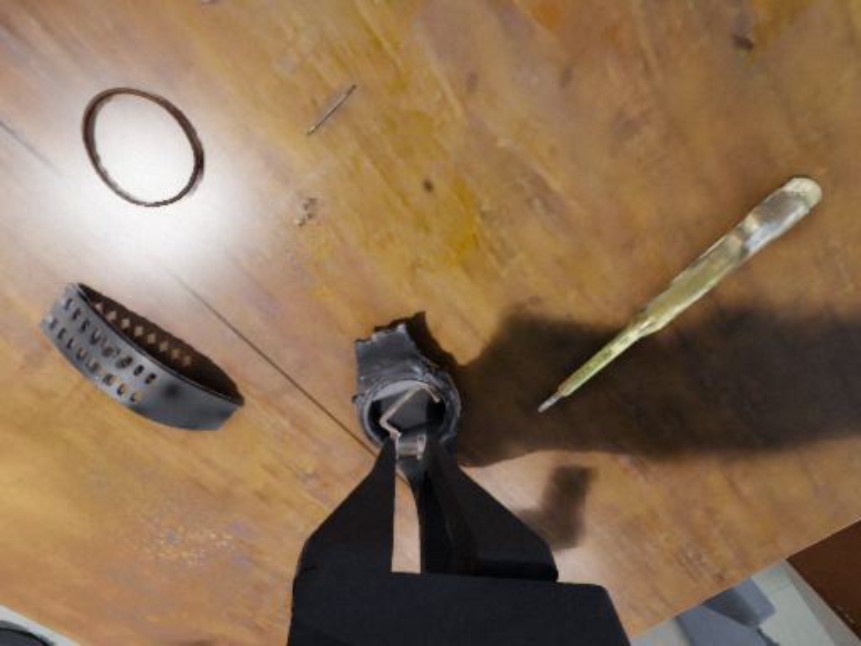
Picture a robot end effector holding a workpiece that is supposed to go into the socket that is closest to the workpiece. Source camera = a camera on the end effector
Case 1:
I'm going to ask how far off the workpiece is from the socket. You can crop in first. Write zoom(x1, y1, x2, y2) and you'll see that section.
zoom(300, 290, 470, 460)
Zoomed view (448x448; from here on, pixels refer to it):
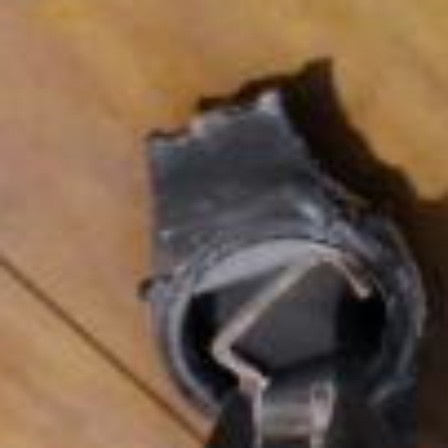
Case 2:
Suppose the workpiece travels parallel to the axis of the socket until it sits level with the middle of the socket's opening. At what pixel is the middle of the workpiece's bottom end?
(285, 326)
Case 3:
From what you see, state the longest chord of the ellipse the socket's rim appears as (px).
209
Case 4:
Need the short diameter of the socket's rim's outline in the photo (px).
175
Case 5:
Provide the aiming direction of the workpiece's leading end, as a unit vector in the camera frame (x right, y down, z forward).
[-0.03, -0.58, 0.81]
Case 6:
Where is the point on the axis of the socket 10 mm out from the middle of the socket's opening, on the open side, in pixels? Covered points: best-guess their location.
(287, 371)
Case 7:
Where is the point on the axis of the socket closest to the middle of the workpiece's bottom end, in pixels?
(288, 414)
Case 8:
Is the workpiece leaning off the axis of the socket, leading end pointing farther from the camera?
No
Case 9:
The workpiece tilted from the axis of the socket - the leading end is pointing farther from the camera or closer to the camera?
Closer
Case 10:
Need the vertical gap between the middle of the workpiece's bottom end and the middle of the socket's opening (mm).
20.9
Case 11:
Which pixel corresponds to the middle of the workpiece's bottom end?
(286, 404)
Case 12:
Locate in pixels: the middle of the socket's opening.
(287, 336)
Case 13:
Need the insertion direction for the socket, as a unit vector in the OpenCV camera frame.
[-0.06, -0.38, 0.92]
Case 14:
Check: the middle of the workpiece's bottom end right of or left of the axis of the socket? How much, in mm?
0.2 mm left
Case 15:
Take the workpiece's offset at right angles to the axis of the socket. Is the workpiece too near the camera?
Yes
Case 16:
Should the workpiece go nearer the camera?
No
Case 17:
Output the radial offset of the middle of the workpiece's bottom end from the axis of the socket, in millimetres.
1.9
